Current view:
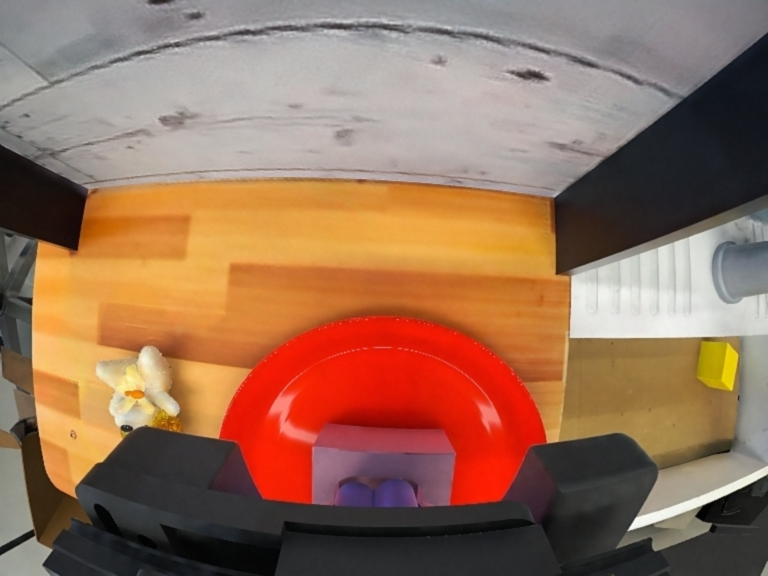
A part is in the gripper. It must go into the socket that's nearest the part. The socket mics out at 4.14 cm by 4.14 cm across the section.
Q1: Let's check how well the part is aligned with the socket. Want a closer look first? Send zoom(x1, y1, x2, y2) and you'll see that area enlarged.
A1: zoom(290, 386, 480, 576)
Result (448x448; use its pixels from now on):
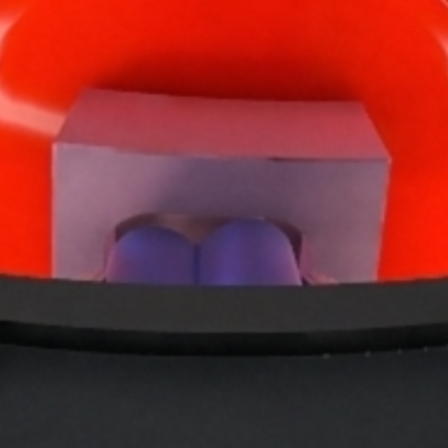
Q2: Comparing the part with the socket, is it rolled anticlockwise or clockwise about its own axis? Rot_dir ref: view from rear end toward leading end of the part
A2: anticlockwise
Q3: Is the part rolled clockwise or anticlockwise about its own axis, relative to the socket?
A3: anticlockwise
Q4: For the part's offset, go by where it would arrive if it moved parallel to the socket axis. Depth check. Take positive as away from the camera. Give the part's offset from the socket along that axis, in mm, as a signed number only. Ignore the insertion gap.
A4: -2.1
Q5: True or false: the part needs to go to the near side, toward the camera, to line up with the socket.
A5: False
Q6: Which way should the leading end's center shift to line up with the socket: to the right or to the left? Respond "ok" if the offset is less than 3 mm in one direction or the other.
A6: ok
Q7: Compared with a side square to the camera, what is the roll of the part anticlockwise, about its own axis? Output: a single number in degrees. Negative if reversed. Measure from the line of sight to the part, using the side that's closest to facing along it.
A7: 5
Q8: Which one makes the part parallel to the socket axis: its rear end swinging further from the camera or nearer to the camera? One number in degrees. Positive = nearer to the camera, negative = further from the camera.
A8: -6
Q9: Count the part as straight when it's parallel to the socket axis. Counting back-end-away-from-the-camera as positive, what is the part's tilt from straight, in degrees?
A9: -6 degrees
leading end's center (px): (205, 301)
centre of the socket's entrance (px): (205, 303)
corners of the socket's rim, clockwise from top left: (104, 208), (317, 219), (299, 382), (102, 372)
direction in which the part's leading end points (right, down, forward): [-0.02, 0.17, 0.99]
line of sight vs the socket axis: 32°
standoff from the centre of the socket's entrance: 2.8 mm
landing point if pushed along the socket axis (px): (205, 294)
